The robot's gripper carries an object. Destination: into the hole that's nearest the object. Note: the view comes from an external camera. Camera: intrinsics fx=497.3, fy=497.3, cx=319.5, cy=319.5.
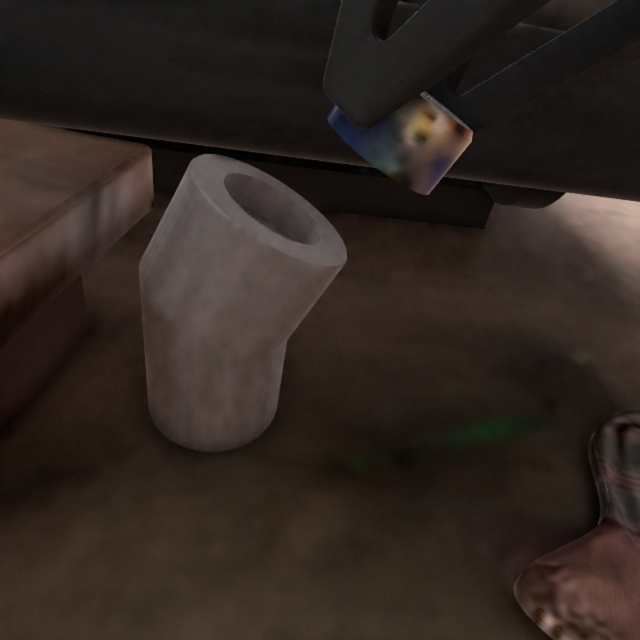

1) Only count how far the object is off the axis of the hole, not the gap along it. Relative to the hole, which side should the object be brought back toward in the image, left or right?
Left
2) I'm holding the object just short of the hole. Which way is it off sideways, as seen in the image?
Right.
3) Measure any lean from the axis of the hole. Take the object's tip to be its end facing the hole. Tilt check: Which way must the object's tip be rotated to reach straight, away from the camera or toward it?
The tip must be rotated 2° toward the camera.
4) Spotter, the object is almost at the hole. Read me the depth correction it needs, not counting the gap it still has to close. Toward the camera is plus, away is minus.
-10.0 mm
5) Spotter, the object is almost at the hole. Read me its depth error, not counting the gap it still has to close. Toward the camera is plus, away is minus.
+10.0 mm
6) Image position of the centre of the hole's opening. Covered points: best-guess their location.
(274, 208)
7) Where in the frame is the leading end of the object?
(379, 154)
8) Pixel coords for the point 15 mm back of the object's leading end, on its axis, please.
(420, 97)
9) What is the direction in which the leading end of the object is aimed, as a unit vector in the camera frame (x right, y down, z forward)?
[-0.55, 0.69, 0.48]
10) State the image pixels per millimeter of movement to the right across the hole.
3.7
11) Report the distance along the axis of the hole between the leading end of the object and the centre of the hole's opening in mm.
29.3 mm
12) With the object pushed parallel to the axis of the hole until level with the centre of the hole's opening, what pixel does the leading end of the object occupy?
(312, 249)
